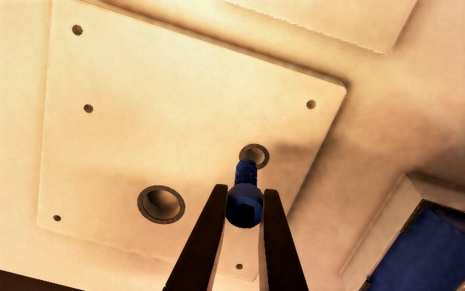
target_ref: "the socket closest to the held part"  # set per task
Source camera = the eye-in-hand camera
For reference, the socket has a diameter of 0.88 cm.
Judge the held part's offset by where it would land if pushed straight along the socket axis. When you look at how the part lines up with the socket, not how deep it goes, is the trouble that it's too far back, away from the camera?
No
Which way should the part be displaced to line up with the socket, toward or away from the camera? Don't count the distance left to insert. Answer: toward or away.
away
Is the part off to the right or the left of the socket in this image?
The left
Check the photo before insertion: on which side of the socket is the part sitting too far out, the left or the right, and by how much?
The left, 3 mm
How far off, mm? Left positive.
3 mm
